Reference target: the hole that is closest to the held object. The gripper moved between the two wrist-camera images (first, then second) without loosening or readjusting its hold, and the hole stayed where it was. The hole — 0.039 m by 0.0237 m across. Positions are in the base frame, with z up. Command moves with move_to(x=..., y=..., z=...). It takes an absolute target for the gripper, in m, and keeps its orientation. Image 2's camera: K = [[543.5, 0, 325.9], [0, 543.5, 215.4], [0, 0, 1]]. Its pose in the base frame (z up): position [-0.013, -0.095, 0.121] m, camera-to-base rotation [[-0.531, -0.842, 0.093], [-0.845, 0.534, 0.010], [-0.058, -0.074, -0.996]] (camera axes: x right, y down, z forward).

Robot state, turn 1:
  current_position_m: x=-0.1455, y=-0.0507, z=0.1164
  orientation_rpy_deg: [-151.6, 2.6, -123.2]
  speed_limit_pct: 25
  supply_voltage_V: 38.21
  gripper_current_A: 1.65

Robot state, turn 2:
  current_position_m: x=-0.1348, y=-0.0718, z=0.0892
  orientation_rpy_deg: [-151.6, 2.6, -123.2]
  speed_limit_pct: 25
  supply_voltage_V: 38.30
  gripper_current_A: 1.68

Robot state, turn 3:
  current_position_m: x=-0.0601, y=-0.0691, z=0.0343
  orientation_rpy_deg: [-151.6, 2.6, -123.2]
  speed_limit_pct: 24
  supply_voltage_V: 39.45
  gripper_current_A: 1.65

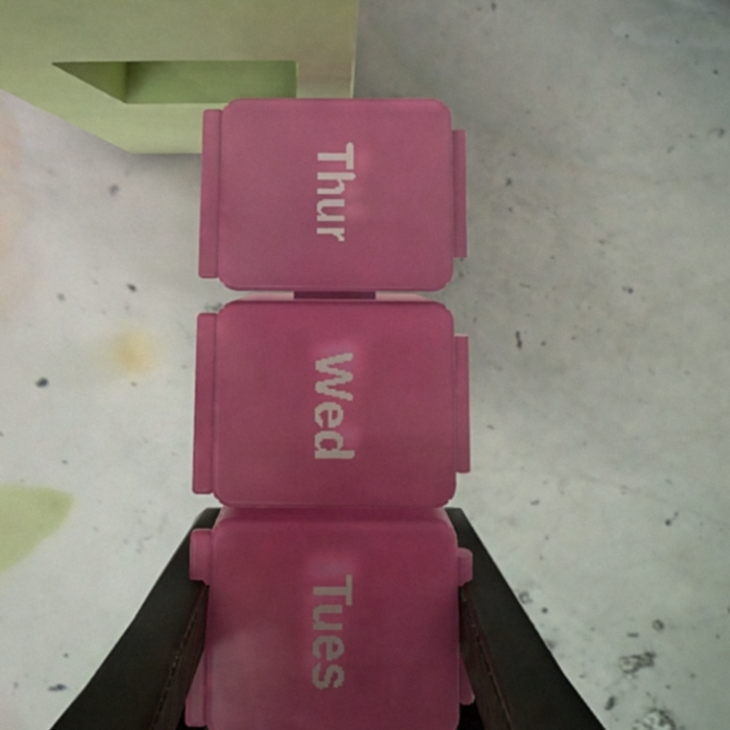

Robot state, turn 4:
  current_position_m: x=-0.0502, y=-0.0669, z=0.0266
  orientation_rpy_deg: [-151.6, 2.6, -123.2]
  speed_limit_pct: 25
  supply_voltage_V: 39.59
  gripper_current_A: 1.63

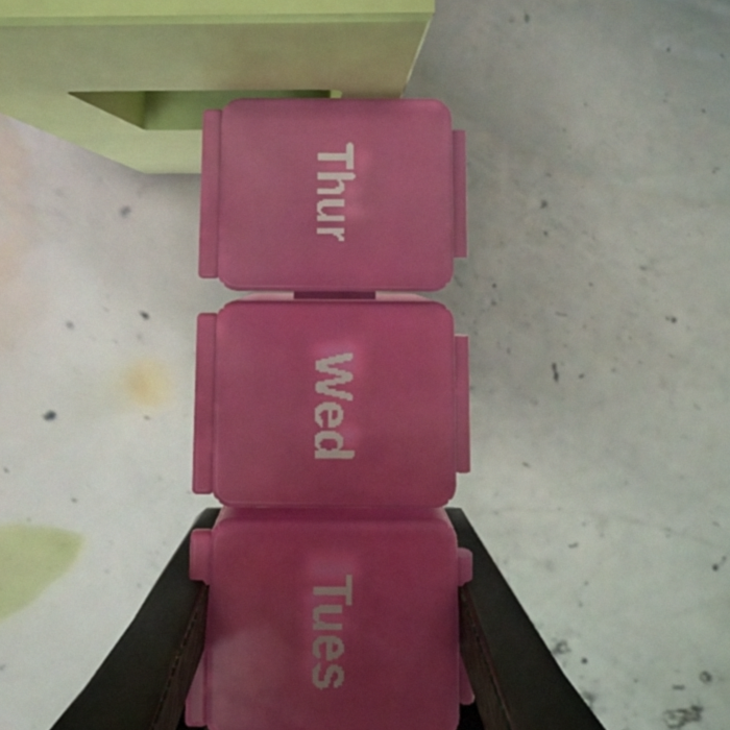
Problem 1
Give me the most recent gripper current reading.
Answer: 1.63 A

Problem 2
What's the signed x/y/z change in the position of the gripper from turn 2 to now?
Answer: x=0.0846, y=0.0049, z=-0.0626
